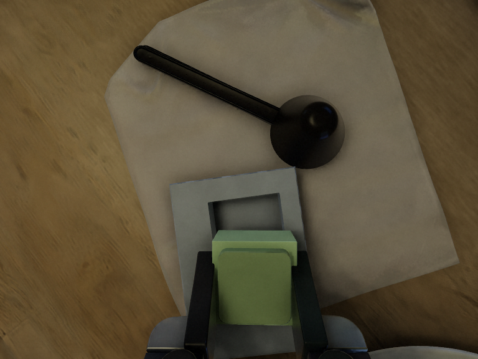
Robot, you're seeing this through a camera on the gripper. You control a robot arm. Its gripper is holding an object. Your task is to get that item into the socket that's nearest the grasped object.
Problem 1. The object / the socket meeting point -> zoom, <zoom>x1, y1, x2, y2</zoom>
<zoom>130, 89, 400, 359</zoom>
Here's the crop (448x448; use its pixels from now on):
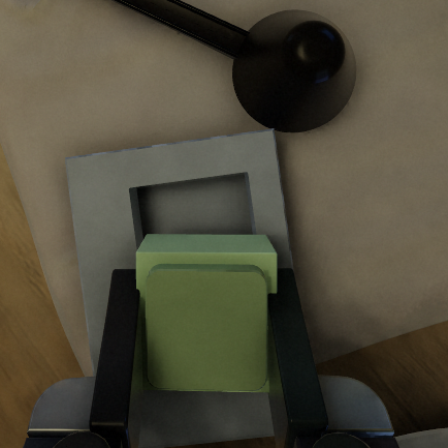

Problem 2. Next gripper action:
Swing the object's back end 2.9° up in the image, pivoting on its leading end. Turn it 7.7° counterclockwise, as seen from its back end. Move the object 2.8 mm left and 13.5 mm up in the image. Then slide it straight in.

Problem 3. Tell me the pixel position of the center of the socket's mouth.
(196, 240)

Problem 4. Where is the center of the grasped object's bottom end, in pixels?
(206, 293)

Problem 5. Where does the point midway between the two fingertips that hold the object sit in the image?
(204, 291)

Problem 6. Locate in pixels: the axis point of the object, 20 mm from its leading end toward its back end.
(206, 323)

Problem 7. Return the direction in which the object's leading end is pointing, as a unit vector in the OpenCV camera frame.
[0.05, -0.03, 1.00]

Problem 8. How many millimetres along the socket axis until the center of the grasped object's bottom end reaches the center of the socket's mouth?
Hard to tell when looking along the axis: probably 0 to 14 mm. A look from the side would settle it.

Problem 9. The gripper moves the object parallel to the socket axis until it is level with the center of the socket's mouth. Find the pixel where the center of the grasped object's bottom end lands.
(206, 289)

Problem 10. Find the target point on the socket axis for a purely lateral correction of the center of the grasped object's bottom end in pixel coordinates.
(195, 242)
